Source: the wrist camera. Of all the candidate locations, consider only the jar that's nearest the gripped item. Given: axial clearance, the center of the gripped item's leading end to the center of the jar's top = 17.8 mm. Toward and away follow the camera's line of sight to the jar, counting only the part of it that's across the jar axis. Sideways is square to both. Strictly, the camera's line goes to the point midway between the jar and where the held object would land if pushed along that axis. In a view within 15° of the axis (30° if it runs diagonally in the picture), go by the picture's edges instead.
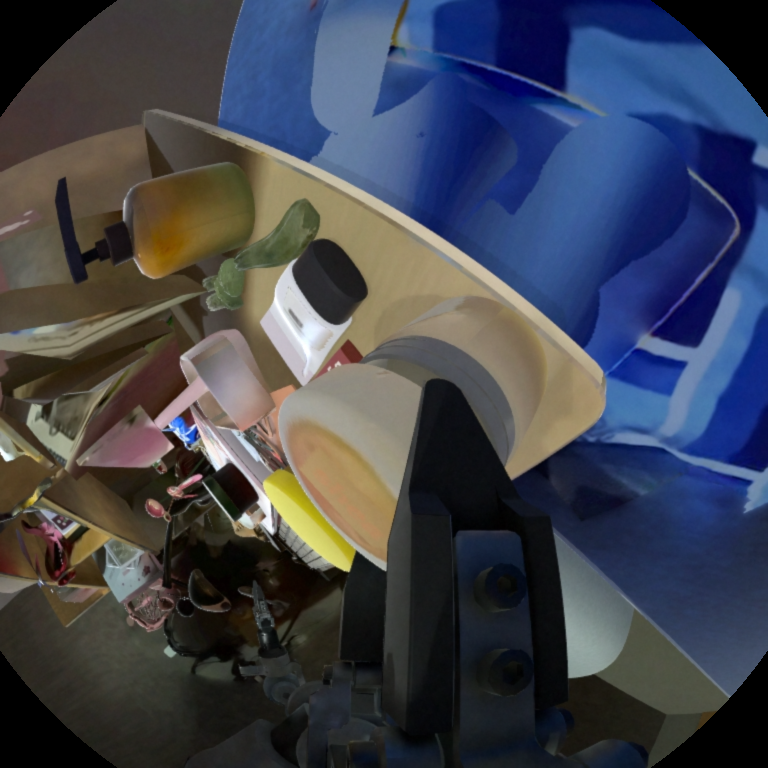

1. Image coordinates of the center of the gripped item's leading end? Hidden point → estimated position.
(395, 472)

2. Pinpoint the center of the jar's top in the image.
(413, 437)

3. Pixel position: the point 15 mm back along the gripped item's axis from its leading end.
(360, 506)

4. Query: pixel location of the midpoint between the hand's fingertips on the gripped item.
(398, 453)

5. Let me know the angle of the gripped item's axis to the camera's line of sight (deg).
61°

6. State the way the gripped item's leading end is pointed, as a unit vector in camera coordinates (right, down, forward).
[0.65, -0.46, 0.61]

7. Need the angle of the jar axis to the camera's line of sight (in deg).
55°

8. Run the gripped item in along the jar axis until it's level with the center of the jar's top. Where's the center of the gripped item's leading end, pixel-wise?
(428, 435)

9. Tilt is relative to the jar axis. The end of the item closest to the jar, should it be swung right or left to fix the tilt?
It should be swung left.

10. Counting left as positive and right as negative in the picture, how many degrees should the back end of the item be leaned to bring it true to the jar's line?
-3°

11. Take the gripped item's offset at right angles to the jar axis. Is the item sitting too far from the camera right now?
No

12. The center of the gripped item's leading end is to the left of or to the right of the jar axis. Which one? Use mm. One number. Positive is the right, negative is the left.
+3.5

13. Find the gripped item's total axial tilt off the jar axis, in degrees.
3°
